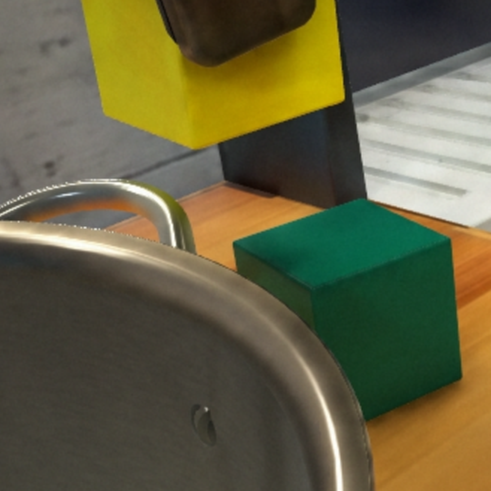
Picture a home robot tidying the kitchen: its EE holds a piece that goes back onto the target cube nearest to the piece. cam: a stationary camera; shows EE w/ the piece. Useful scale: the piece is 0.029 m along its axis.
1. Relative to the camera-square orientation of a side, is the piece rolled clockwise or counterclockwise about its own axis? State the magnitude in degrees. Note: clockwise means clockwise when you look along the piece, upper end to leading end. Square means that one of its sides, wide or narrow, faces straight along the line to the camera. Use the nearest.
counterclockwise, 31°

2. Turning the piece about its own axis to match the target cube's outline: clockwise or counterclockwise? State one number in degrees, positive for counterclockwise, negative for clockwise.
-6

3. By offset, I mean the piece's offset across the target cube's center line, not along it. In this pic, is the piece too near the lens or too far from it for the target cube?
Too near

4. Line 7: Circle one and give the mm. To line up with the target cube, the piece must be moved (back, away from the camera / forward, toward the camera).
Back, away from the camera, 7.1 mm
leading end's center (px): (223, 109)
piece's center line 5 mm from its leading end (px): (218, 79)
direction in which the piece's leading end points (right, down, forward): [0.09, 0.91, 0.41]
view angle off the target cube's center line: 67°
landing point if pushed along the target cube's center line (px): (249, 267)
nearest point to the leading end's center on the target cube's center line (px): (319, 85)
